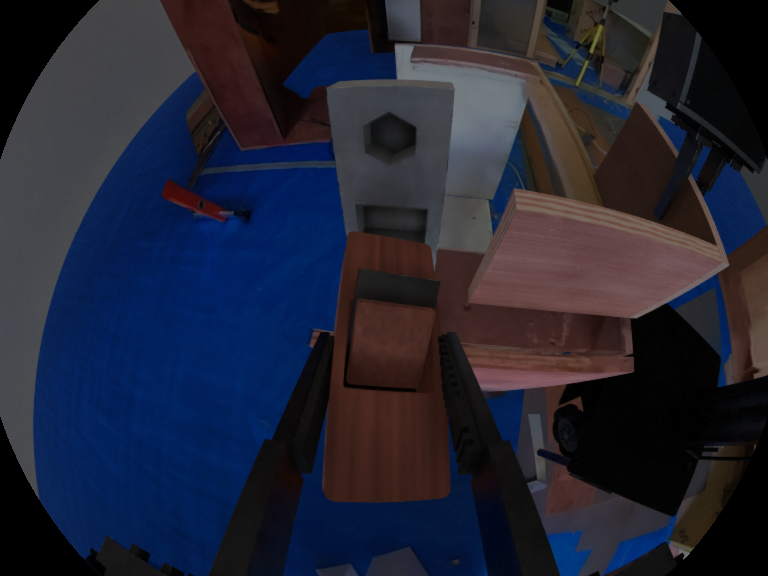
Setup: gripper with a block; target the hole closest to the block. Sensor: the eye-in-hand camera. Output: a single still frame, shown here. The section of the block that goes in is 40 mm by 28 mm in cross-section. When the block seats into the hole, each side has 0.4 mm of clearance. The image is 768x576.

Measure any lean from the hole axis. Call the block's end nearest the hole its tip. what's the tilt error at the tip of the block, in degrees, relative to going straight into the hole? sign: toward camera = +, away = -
+3°
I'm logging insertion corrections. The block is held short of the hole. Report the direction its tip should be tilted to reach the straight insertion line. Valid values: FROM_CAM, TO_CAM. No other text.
FROM_CAM
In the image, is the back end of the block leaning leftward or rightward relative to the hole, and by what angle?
Rightward, 9°
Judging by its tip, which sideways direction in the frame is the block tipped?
Left
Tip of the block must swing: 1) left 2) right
2
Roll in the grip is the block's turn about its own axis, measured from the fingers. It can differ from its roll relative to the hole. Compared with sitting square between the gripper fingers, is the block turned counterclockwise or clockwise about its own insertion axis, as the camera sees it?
Clockwise
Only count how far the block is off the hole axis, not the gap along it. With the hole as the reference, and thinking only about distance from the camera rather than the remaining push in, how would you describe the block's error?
Closer to the camera than the target
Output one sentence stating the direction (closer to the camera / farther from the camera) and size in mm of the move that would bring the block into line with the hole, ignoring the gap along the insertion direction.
Move it 3.2 mm farther from the camera.
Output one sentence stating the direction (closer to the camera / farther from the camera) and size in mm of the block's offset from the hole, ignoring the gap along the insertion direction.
The block is 3.2 mm closer to the camera.
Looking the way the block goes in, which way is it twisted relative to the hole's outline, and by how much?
Clockwise, 15°
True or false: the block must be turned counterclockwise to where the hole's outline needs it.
True
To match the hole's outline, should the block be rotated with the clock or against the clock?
against
